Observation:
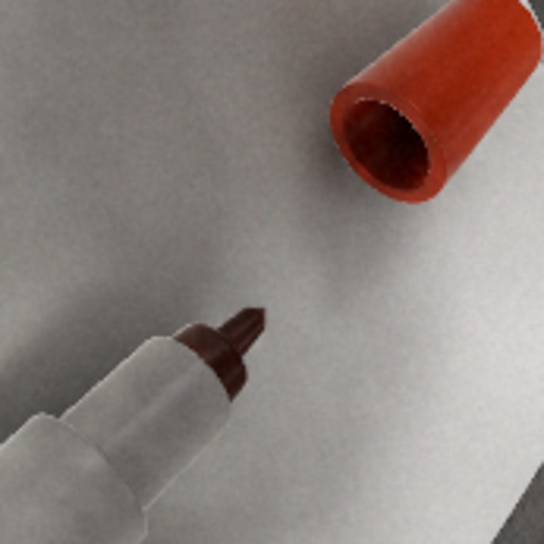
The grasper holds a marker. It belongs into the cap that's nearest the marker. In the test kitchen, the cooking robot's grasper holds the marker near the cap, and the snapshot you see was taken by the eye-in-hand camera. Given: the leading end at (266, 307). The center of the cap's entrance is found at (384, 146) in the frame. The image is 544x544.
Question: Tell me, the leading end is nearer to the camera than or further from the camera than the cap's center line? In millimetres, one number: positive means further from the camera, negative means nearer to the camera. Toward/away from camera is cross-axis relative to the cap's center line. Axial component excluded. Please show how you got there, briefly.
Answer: Leading end at (266, 307), cap at (384, 146)
Gap along the axis ≈ 31.4 mm
Pushed straight in, it lands at (416, 154)
Its miss has a component of 17.4 px nearer to the camera
Scale that way ≈ 5.43 px/mm
Offset = 17.4 / 5.43 = 3.2 mm
Answer: -3.2
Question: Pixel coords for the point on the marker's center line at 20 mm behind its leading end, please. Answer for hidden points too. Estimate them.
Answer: (136, 432)
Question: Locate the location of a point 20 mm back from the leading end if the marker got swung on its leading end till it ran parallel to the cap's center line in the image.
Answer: (137, 433)
